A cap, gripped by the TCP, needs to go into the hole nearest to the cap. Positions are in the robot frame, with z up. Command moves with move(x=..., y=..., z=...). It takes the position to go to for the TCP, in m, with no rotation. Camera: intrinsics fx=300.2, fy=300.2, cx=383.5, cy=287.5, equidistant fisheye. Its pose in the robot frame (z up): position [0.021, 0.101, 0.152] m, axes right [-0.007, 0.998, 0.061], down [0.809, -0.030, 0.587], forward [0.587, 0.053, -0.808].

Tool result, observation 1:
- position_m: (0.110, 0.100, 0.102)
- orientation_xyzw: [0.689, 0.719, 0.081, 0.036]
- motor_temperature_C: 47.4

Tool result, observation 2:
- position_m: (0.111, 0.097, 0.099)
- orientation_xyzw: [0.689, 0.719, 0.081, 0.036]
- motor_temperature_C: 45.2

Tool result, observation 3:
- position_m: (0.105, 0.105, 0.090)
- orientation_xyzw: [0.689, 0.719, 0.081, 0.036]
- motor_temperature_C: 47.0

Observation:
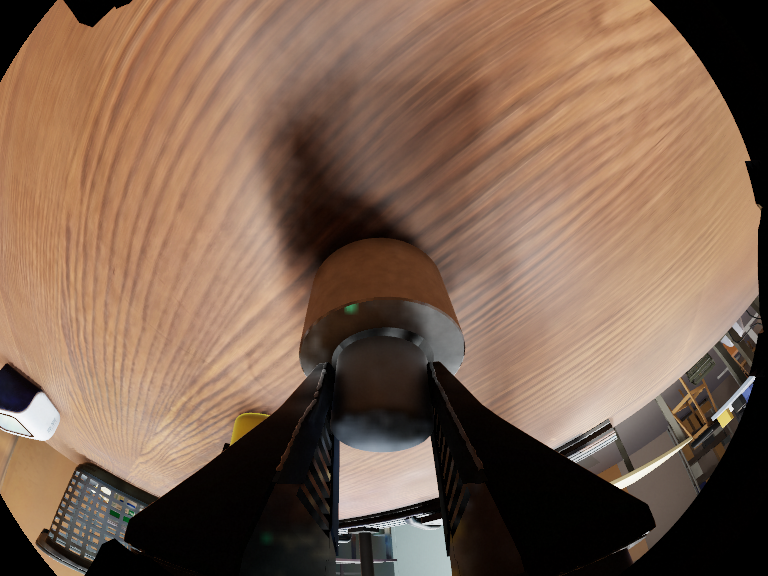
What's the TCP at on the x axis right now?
0.105 m

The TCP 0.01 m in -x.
move(x=0.095, y=0.105, z=0.090)

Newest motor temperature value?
47.0 C

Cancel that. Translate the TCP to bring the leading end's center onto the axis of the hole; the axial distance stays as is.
move(x=0.105, y=0.105, z=0.090)
